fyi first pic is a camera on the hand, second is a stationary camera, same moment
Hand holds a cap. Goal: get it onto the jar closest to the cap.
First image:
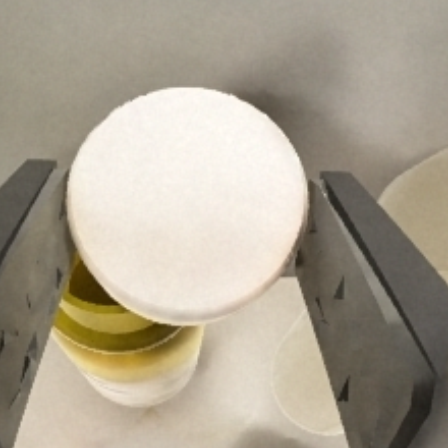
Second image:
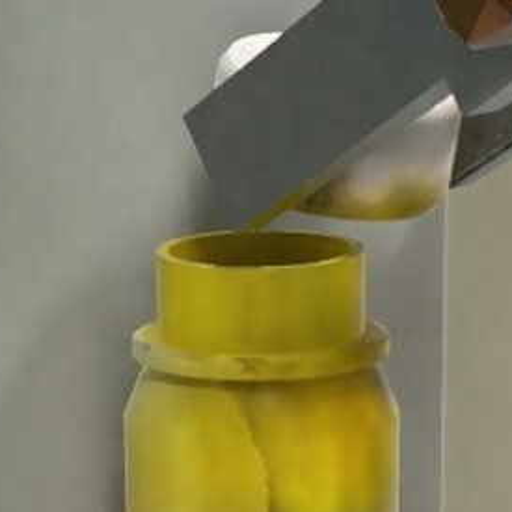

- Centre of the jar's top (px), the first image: (112, 238)
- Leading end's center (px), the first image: (186, 220)
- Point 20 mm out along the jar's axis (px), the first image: (96, 167)
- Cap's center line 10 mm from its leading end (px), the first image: (187, 200)
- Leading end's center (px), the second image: (322, 177)
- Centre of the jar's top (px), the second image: (260, 248)
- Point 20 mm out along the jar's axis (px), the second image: (258, 86)
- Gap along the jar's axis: 7 mm
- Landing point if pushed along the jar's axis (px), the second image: (322, 234)
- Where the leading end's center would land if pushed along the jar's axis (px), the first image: (184, 242)

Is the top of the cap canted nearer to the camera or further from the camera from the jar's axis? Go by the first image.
Nearer

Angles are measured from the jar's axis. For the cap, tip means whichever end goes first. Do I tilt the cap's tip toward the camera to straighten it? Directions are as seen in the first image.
Yes.

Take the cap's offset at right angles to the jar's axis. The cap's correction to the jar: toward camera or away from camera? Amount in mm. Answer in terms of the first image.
Away from camera, 2 mm.

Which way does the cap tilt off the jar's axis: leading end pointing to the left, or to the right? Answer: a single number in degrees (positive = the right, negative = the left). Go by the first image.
2

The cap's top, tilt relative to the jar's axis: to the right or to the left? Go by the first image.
Left

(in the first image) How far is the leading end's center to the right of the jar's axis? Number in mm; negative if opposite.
12

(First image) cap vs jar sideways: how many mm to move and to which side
12 mm, left

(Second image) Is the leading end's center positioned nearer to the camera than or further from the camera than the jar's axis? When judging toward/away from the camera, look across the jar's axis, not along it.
Further

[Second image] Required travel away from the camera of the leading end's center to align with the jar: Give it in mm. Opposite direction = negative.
-9

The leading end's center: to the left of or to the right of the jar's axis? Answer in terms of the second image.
Right

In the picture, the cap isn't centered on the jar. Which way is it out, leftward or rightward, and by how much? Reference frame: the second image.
Rightward, 8 mm
